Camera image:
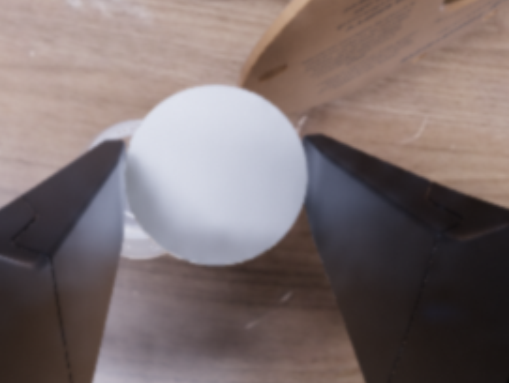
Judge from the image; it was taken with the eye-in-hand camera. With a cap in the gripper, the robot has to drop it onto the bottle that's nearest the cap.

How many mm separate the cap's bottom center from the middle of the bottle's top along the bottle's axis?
Unclear from nearly end-on: roughly 17 to 33 mm. A side view would help.
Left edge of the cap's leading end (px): x=127, y=183
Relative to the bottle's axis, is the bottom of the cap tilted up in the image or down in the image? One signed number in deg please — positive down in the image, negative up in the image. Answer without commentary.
-2
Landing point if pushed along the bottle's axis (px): x=198, y=197
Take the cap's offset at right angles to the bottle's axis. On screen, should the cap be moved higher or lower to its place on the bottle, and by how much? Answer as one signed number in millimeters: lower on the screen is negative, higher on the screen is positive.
+6.6 mm
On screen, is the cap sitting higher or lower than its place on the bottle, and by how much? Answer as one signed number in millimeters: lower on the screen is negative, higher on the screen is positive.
-6.6 mm
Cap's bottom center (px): x=208, y=183
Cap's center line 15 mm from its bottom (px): x=216, y=174
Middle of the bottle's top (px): x=139, y=173
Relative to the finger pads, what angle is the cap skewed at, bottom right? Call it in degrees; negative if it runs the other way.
-1
